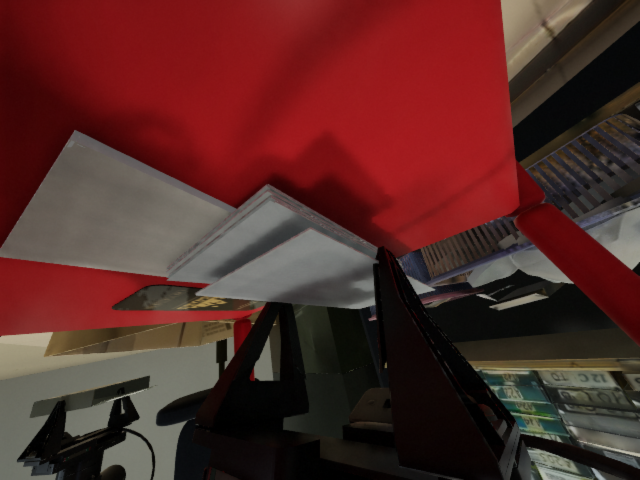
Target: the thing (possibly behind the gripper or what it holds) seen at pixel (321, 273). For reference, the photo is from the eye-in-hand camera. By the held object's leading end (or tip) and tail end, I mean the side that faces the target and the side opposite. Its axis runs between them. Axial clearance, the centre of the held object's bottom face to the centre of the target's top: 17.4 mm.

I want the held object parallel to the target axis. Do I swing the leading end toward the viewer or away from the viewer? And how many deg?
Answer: 2° toward

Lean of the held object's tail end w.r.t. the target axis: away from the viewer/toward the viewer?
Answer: Toward

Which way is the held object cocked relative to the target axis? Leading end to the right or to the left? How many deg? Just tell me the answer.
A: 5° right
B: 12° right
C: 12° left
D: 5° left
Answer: A

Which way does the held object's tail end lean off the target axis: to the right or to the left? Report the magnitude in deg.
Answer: 5° left

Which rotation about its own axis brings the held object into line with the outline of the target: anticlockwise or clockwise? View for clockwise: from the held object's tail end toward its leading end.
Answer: Clockwise

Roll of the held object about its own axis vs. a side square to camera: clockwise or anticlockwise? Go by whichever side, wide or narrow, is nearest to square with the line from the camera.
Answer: Anticlockwise

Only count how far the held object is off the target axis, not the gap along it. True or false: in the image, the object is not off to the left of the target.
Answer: True

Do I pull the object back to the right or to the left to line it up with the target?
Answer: left

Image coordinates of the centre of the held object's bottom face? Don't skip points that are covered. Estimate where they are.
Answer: (348,290)

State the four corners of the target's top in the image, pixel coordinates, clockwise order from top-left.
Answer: (164,281), (270,201), (404,268), (335,294)

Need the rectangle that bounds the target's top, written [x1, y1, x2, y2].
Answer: [164, 201, 404, 294]

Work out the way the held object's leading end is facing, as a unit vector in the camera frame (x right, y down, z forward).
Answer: [-0.13, -0.88, 0.46]

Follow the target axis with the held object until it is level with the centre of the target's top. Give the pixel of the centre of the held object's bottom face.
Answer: (342,268)
